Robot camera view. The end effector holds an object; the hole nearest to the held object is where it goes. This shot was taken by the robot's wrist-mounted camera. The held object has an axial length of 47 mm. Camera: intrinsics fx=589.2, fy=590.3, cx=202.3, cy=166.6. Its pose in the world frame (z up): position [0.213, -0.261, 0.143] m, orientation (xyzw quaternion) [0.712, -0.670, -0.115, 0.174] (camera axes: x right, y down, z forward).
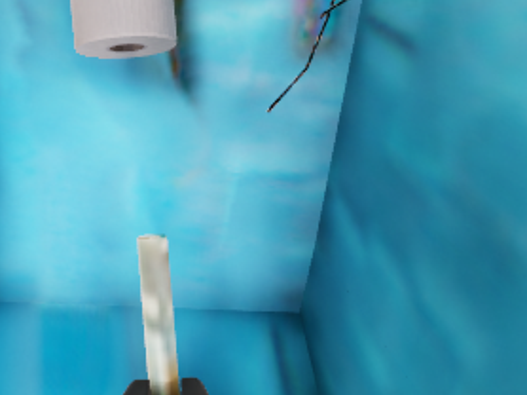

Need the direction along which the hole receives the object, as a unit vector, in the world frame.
[0.90, 0.13, -0.41]
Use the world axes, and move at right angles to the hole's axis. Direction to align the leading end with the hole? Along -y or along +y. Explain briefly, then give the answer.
Move right ≈ -1.5 mm, along [0.11, -0.99, -0.06]
Move farther from the camera ≈ 6.2 mm, along [-0.41, 0.01, -0.91]
y: -1.5 × -0.99 + 6.2 × 0.01 = 1.5 mm
Answer: +y
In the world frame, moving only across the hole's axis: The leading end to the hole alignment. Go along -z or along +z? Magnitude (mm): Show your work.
Move right ≈ -1.5 mm, along [0.11, -0.99, -0.06]
Move farther from the camera ≈ 6.2 mm, along [-0.41, 0.01, -0.91]
z: -1.5 × -0.06 + 6.2 × -0.91 = -5.6 mm
Answer: 5.6 mm -z
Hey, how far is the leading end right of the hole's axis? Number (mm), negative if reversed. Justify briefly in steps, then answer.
Leading end at (151,235), hole at (126,48)
Gap along the axis ≈ 33.7 mm
Pushed straight in, it lands at (134,39)
Its miss has a component of 8.7 px right
Scale that way ≈ 5.67 px/mm
Offset = 8.7 / 5.67 = 1.5 mm
Answer: 1.5
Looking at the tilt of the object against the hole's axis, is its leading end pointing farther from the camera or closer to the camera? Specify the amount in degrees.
0°
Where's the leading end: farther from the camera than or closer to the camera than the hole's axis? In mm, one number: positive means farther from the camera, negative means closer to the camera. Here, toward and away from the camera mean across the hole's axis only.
-6.2
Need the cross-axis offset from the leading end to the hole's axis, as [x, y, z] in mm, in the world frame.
[-2.7, 1.6, -5.6]
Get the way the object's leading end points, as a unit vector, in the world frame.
[0.90, 0.12, -0.41]
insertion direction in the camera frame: [-0.09, -1.00, 0.00]
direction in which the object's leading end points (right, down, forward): [-0.08, -1.00, 0.01]
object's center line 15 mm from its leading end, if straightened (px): (159,322)
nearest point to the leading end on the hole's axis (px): (142,232)
